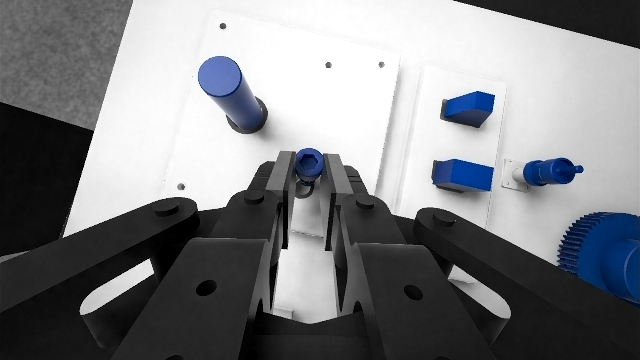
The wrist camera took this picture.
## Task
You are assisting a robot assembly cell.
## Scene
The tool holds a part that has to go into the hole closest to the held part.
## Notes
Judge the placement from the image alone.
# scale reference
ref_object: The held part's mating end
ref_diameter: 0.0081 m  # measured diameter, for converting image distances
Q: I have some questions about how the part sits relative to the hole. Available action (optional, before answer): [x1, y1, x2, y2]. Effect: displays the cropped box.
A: [250, 130, 350, 230]
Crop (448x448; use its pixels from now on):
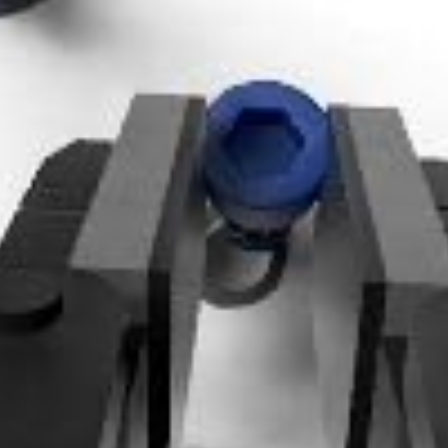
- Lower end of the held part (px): (258, 220)
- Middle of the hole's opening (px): (234, 254)
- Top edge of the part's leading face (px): (258, 186)
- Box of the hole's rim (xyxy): [197, 217, 271, 291]
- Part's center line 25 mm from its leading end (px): (264, 154)
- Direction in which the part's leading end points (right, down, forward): [-0.07, 0.25, 0.97]
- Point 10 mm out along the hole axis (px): (233, 250)

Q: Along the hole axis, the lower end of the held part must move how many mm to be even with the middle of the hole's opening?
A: Hard to tell when looking along the axis: probably 0 to 11 mm. A look from the side would help.
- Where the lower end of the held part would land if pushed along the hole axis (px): (258, 221)

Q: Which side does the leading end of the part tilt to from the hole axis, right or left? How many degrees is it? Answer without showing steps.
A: Left, 1°

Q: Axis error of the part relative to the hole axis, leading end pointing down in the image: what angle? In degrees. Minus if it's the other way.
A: 10

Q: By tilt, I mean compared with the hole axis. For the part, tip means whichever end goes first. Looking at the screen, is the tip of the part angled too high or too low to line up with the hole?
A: Too low

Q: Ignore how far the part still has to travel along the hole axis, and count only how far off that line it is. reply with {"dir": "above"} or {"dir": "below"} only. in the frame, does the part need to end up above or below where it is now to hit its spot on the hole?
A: {"dir": "below"}

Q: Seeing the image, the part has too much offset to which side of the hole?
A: The right

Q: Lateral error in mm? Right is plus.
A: 3 mm
